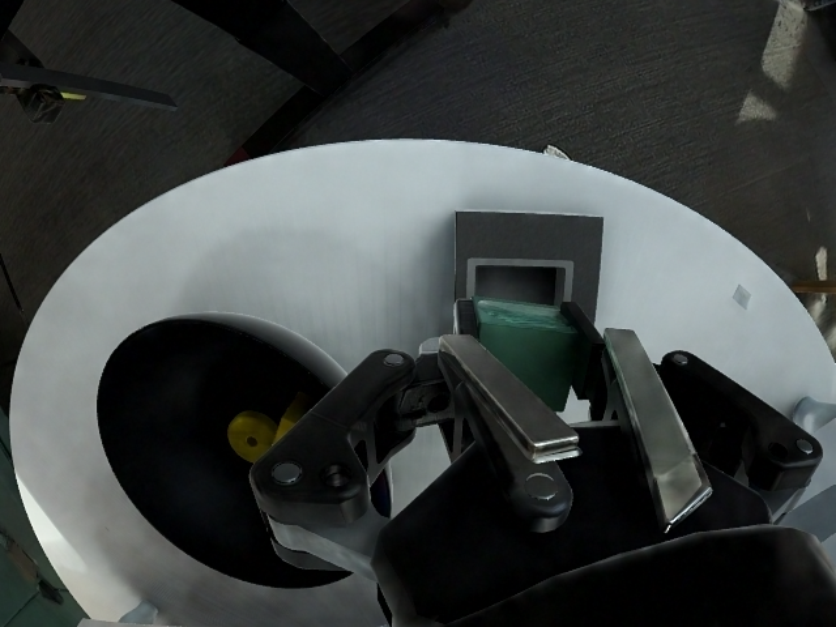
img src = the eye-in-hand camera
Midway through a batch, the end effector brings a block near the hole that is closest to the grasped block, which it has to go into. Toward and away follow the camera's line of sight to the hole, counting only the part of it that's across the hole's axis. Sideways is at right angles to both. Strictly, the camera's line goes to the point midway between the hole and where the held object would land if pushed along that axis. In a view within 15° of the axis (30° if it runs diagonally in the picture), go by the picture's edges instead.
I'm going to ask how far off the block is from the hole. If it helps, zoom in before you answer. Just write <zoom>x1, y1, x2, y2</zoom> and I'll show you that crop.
<zoom>380, 160, 620, 400</zoom>
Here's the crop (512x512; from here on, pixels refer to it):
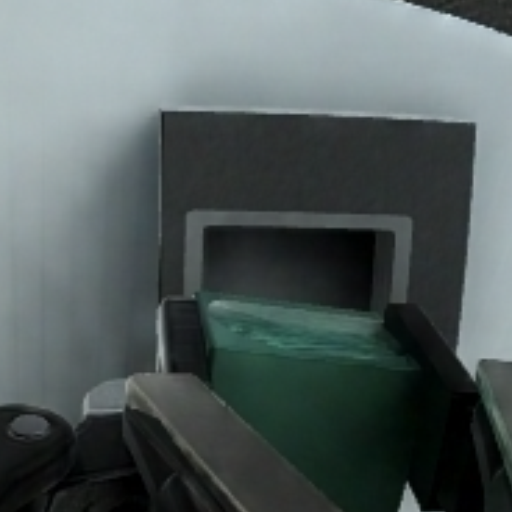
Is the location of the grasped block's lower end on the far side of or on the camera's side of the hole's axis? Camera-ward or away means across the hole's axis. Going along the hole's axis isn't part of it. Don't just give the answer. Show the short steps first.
Leading end at (274, 376), hole at (296, 309)
Gap along the axis ≈ 24.0 mm
Pushed straight in, it lands at (260, 339)
Its miss has a component of 12.6 px away from the camera
Scale that way ≈ 4.3 px/mm
Offset = 12.6 / 4.3 = 2.9 mm
Answer: far side
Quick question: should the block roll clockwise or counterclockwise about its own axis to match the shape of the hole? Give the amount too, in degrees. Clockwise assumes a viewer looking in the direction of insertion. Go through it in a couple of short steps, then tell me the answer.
Across its leading end, its midline runs from (182, 365) to (363, 386)
Matched to the hole, that would run from (181, 375) to (364, 376)
So it's rolled about 7° clockwise
Answer: 7° counterclockwise
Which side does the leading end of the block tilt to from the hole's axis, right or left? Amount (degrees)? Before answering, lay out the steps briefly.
Leading end at (274, 376)
30 mm back along its center line: (302, 435)
If it were straight, that would be at (296, 436)
The difference has a component of 5.8 px right
At about 5.98 px/mm, that's 5.8 / 5.98 = 1.0 mm
Its back end leans asin(1.0 / 30) = 2° that way, so its leading end points left
Answer: 2° left
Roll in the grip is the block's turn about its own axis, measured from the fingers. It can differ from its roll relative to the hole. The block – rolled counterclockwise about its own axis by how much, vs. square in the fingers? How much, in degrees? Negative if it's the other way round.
-6
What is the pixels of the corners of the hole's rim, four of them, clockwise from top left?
(203, 224), (395, 230), (382, 388), (197, 386)
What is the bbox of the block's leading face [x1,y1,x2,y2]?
[170, 288, 378, 456]
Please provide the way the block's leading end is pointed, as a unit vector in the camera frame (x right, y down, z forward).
[0.04, -0.28, 0.96]
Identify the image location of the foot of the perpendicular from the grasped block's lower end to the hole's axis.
(314, 342)
